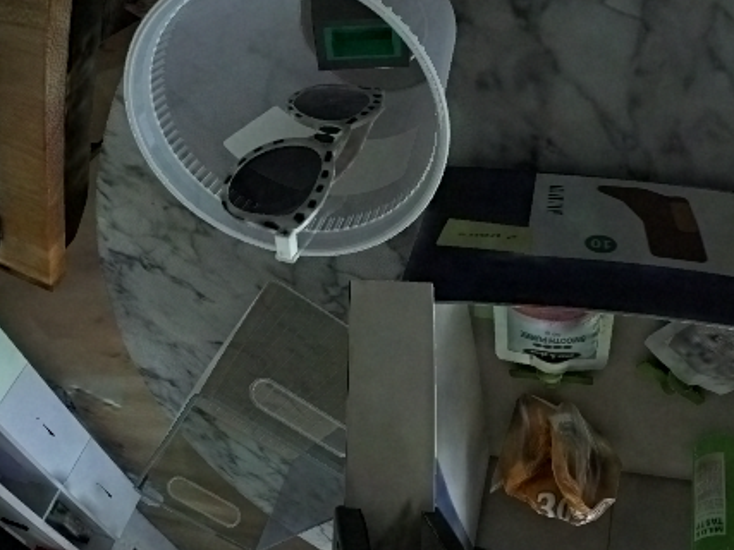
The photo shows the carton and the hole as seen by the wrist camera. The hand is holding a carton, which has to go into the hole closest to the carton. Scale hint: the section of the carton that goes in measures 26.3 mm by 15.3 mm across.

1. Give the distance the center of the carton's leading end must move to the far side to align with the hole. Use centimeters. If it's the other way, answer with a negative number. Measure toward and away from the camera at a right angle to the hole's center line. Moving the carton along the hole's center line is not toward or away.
0.06
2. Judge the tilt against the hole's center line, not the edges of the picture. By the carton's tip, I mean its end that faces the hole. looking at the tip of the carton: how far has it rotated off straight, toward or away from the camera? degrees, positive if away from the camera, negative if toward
-3°
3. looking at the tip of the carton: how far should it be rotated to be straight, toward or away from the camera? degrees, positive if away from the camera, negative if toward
+3°
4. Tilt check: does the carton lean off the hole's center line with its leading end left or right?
Right
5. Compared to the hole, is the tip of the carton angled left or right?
Right.
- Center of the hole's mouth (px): (363, 42)
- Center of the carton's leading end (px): (389, 289)
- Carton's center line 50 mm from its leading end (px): (389, 442)
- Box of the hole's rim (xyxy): [330, 27, 394, 57]
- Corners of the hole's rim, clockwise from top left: (330, 30), (394, 27), (394, 54), (333, 57)
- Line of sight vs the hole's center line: 38°
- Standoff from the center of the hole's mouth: 12.95 cm
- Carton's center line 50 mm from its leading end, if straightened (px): (399, 441)
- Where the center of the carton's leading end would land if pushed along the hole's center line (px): (363, 41)
